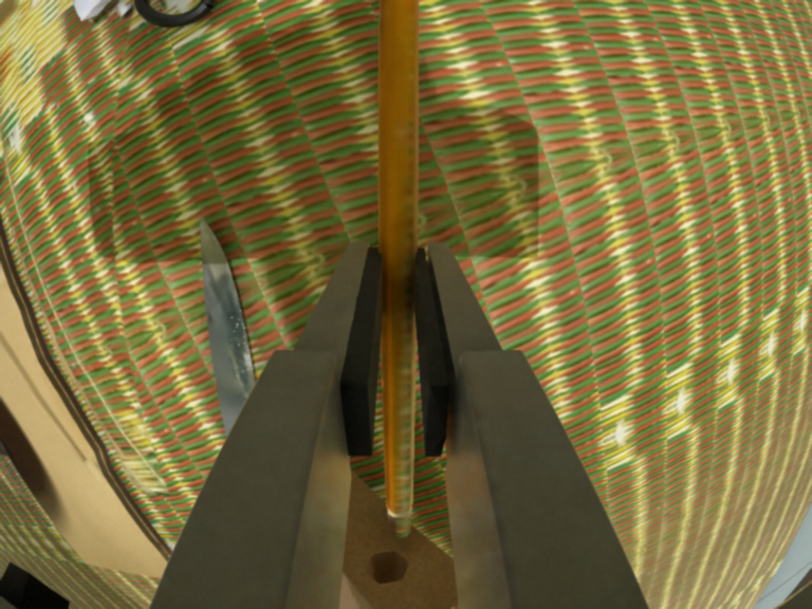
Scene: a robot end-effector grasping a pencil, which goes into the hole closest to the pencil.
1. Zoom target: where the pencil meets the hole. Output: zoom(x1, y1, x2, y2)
zoom(330, 430, 480, 580)
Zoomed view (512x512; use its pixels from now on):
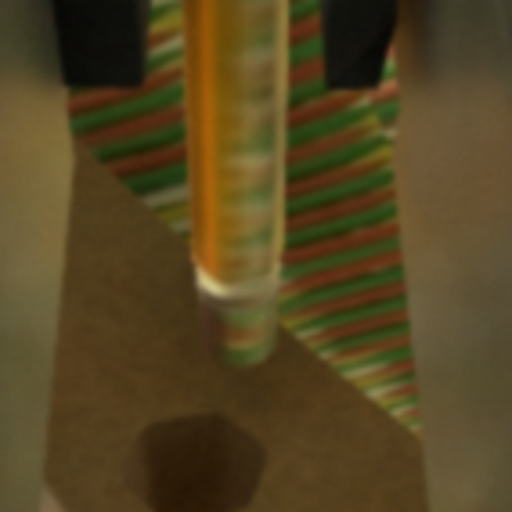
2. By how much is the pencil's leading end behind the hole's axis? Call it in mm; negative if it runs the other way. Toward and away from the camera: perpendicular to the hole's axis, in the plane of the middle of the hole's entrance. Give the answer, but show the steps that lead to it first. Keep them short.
Leading end at (238, 345), hole at (194, 466)
Gap along the axis ≈ 6.2 mm
Pushed straight in, it lands at (239, 384)
Its miss has a component of 80.0 px away from the viewer
Scale that way ≈ 8.06 px/mm
Offset = 80.0 / 8.06 = 9.9 mm
Answer: 9.9
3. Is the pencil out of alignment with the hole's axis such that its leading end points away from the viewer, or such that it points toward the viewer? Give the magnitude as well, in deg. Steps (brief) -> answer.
If it were straight, the pencil would be seen about 41° from end-on
It's seen about 37° from end-on
Its tail end leans 41 - 37 = 4° toward the viewer, so its leading end points away from the viewer
Answer: away, 4°
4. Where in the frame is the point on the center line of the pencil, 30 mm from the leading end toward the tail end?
(236, 122)
